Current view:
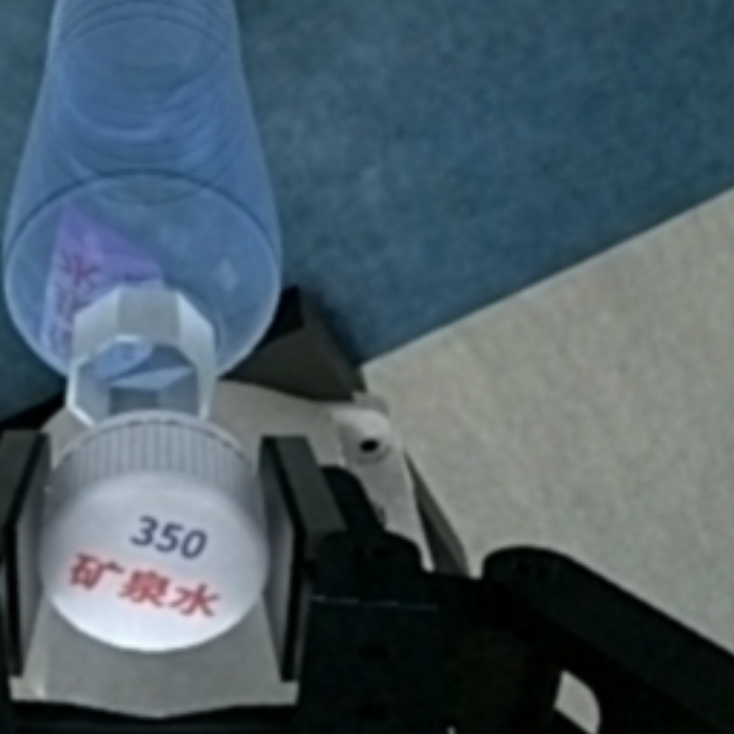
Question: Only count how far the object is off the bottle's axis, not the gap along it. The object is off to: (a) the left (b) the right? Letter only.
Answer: b
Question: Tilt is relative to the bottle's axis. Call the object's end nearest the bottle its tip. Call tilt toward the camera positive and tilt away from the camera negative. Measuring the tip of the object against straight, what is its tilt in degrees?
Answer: -14°
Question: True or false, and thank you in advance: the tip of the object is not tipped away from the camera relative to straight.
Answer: False
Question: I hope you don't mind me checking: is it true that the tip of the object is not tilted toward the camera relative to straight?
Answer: Yes
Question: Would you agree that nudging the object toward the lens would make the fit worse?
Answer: Yes
